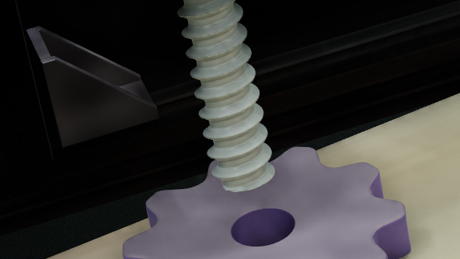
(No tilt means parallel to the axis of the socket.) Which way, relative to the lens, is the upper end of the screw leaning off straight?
Away from the lens
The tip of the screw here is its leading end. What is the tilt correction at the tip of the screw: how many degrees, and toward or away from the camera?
10.3° away from the camera
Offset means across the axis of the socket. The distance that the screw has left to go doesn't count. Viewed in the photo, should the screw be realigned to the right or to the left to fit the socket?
Right
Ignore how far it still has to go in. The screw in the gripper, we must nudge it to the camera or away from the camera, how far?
To the camera, 1 mm.
